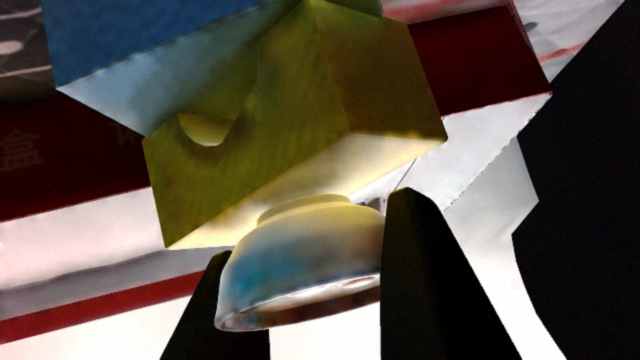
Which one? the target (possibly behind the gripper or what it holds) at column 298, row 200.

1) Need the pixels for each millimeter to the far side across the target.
1.3
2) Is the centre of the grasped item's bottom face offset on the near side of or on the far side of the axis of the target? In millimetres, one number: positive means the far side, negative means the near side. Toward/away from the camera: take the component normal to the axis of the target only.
-2.1
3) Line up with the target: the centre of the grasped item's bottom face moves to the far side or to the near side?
far side
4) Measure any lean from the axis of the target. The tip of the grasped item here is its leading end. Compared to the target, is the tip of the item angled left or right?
Right.
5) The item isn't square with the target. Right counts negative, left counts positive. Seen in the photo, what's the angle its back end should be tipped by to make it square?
-2.5°
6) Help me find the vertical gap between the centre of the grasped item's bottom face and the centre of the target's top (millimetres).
3.1 mm
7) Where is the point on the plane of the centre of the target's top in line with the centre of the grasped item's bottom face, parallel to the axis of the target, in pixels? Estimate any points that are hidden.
(299, 196)
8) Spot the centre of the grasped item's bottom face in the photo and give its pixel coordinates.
(303, 211)
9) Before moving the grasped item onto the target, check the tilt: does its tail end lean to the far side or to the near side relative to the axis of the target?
near side
